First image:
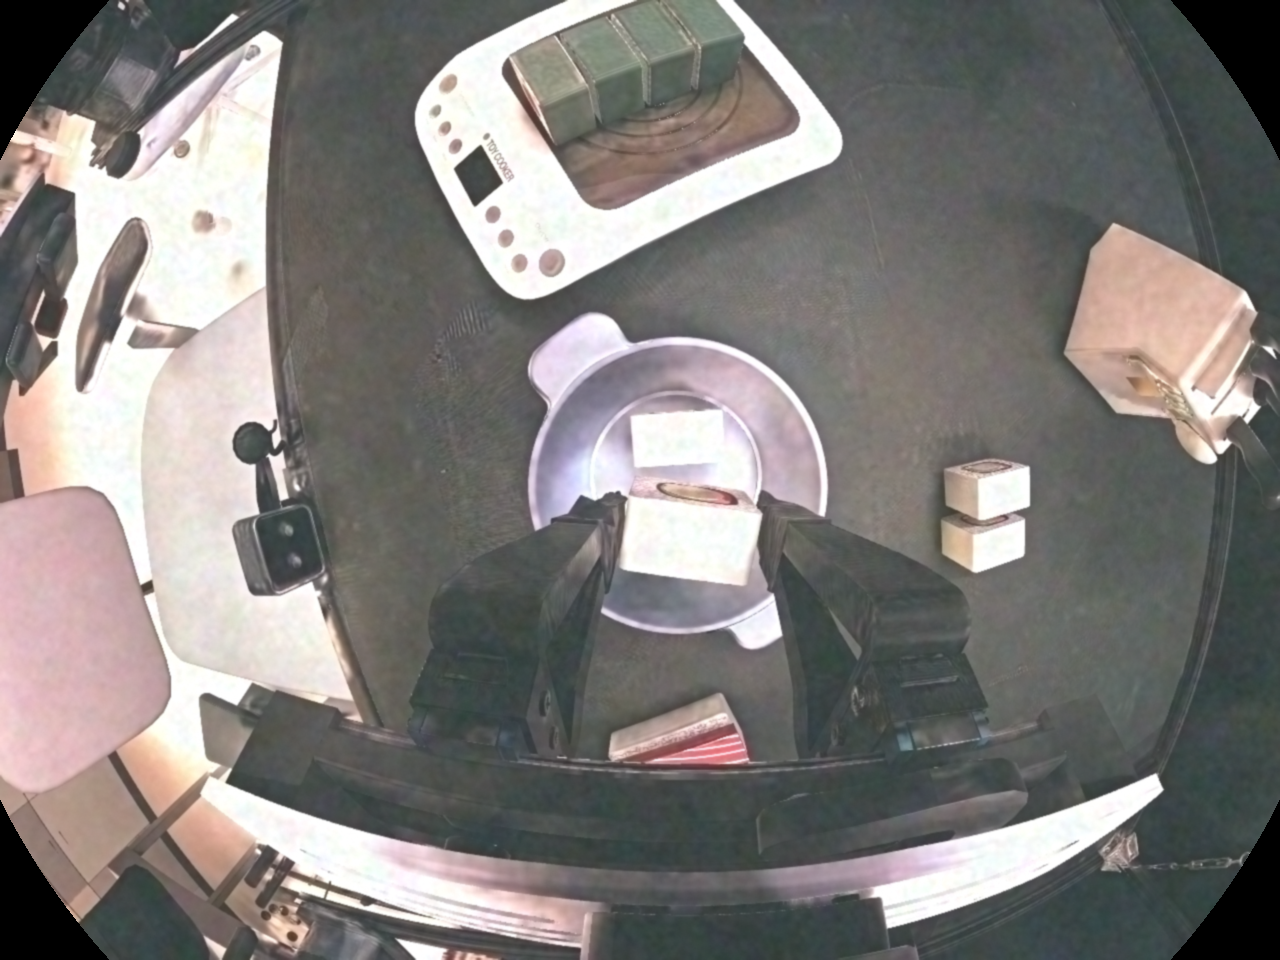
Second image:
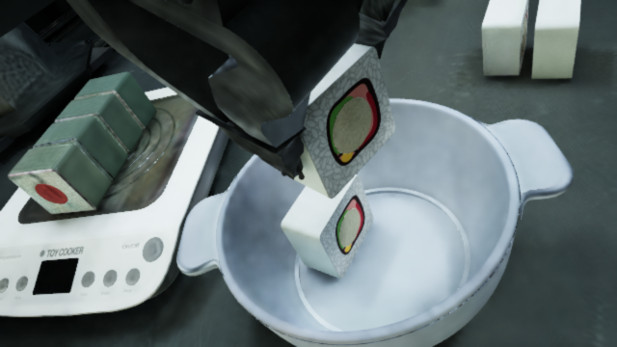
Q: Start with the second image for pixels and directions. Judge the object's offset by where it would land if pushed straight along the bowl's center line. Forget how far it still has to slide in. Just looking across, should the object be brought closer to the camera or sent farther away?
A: farther away
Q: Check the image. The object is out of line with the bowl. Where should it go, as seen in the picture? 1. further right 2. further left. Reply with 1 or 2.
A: 2
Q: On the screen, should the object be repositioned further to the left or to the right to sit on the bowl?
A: It should be repositioned further to the left.
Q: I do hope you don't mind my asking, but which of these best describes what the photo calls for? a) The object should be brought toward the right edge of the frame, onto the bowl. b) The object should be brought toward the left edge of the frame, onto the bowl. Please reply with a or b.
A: b
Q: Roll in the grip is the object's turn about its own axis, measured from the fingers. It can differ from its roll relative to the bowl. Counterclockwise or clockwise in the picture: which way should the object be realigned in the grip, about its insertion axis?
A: counterclockwise
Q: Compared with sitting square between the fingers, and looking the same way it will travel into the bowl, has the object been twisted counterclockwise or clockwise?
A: clockwise
